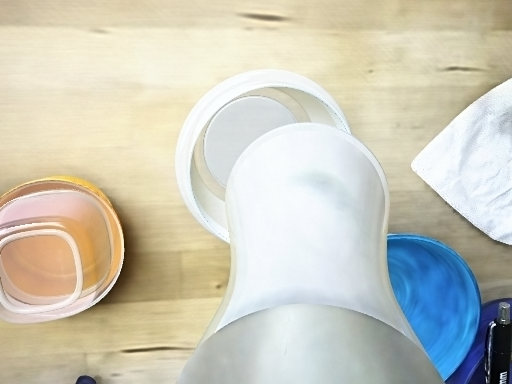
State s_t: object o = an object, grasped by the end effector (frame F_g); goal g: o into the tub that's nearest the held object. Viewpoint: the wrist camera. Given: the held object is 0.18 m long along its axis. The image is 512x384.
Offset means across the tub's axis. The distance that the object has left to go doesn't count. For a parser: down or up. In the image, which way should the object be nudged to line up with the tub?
down
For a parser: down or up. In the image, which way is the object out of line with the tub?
up
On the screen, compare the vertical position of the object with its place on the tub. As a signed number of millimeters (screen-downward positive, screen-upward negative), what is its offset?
-3.9 mm
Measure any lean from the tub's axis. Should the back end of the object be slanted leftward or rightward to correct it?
It should be slanted rightward.
